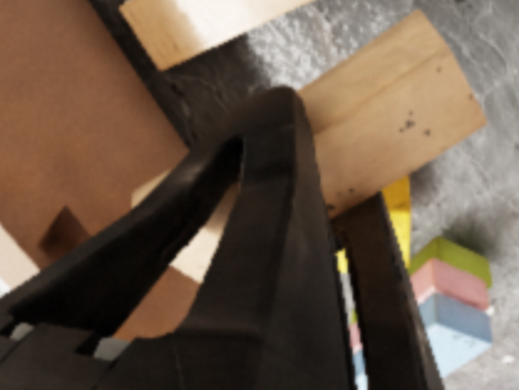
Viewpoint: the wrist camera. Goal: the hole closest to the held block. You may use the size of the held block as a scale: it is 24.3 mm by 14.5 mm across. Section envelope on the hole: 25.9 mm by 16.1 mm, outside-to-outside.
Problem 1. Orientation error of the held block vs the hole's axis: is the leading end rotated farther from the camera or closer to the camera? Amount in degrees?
3° closer

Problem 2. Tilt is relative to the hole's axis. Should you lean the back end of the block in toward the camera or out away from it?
toward

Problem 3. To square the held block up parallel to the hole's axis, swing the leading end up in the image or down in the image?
Up

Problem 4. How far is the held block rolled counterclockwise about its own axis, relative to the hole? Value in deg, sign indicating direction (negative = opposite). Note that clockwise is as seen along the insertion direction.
16

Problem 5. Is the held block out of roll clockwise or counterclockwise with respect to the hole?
Counterclockwise

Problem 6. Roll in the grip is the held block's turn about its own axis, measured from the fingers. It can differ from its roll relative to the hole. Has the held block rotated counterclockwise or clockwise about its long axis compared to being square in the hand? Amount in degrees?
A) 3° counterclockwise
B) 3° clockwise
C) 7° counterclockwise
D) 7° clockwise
C
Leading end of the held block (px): (166, 238)
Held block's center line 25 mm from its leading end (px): (253, 192)
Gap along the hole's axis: 27 mm
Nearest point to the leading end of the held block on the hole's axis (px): (162, 240)
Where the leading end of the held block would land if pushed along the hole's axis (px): (85, 257)
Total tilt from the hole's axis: 12°
